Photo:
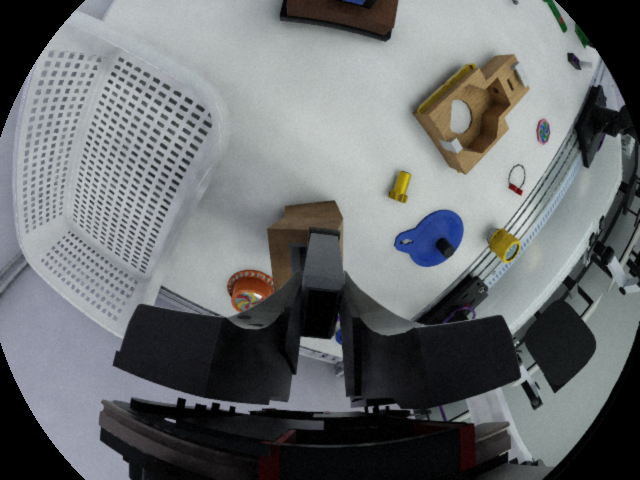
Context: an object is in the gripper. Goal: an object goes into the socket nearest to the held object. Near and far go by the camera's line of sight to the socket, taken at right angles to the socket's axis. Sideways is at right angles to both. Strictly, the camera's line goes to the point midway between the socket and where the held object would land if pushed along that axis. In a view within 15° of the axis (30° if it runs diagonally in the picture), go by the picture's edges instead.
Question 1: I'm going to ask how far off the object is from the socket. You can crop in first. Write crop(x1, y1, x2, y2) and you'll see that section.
crop(190, 160, 400, 370)
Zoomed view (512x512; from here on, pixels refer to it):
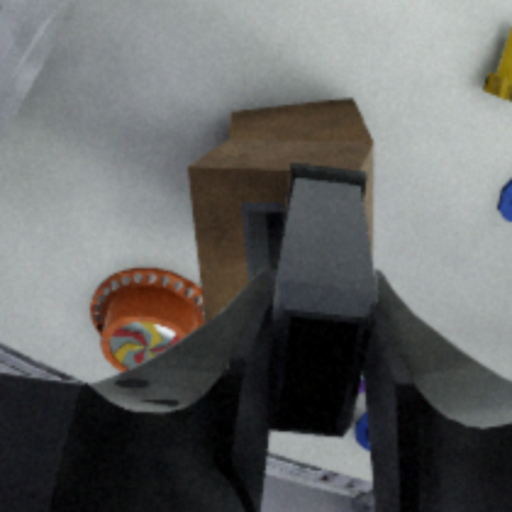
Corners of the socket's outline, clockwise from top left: (247, 210), (326, 215), (329, 323), (256, 316)
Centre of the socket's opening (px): (289, 269)
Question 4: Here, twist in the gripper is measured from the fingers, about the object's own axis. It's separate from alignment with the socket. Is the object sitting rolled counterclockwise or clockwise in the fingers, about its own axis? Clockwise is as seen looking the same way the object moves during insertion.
Clockwise
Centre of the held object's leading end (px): (320, 223)
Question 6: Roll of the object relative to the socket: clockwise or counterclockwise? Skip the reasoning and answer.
Clockwise
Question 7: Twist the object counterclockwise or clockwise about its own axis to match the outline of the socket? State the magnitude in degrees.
Counterclockwise, 8 degrees
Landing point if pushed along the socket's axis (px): (325, 215)
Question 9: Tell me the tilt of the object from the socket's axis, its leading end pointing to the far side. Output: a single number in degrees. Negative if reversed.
6
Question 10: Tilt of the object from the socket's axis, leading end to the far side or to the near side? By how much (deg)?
Far side, 6 degrees
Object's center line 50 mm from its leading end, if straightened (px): (281, 293)
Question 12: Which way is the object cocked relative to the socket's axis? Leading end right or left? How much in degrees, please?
Left, 10 degrees
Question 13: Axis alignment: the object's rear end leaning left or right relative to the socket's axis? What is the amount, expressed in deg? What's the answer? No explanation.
Right, 10 degrees
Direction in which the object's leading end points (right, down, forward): [0.02, -0.32, 0.95]
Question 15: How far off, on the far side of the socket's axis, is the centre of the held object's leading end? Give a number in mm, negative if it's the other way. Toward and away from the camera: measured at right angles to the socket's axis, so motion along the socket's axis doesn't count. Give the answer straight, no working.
-27.1
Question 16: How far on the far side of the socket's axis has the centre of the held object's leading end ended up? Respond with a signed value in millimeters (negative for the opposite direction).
-27.1
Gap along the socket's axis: 7.9 mm
